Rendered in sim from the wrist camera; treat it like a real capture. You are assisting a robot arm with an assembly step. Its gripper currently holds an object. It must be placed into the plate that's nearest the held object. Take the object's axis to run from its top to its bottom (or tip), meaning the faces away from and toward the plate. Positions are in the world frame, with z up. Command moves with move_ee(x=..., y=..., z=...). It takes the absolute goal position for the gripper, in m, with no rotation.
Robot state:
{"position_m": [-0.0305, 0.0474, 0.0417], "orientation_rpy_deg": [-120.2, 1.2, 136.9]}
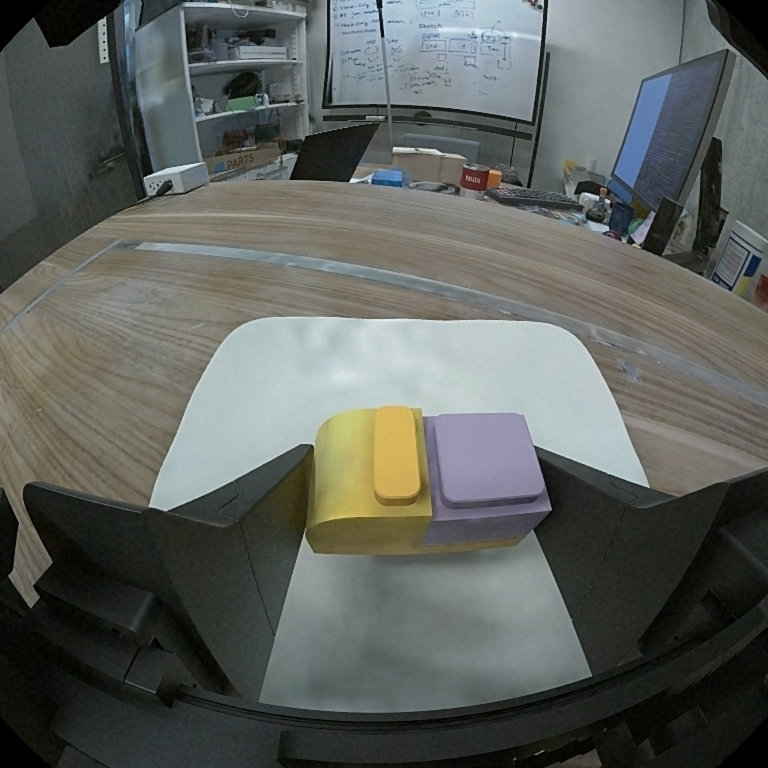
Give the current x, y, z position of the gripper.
[-0.0305, 0.0474, 0.0417]
